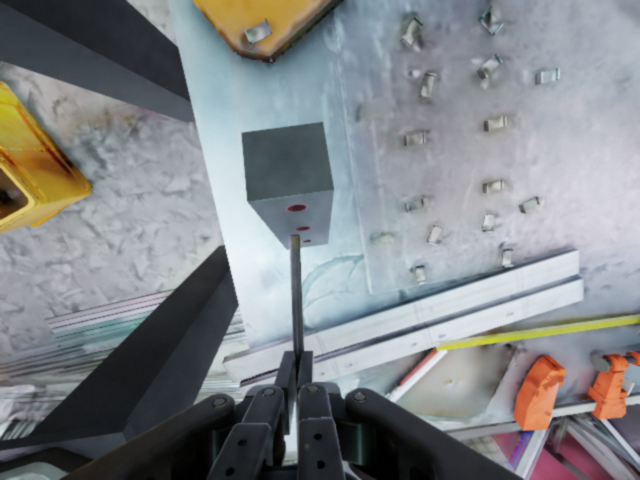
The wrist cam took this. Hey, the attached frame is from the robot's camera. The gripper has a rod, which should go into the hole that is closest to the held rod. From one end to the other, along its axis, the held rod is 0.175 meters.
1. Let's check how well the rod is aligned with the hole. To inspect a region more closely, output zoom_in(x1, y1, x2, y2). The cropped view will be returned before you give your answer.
zoom_in(230, 200, 330, 300)
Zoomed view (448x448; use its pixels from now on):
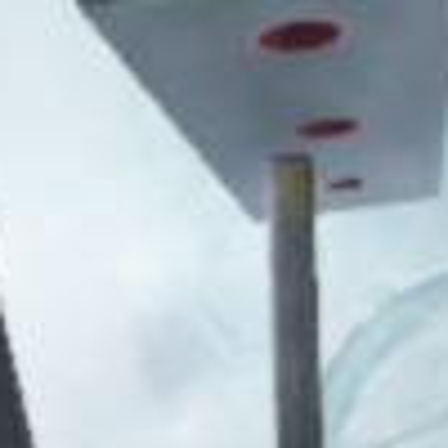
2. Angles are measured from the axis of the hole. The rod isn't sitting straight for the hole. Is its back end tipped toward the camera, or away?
Away
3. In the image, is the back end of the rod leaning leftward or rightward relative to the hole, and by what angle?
Leftward, 5.2°
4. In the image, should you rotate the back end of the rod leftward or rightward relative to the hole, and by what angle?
Rightward, 5.2°
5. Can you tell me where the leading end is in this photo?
(289, 154)
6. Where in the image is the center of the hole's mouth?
(327, 128)
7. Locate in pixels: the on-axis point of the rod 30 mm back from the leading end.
(297, 390)
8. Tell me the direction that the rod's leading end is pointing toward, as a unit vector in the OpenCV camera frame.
[-0.03, -1.00, -0.03]
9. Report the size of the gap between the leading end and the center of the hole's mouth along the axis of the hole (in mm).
2.9 mm
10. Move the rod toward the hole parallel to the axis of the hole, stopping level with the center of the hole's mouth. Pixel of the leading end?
(286, 132)
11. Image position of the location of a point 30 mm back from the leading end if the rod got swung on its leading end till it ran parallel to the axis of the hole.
(318, 394)
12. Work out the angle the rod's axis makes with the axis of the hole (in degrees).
14.9 deg
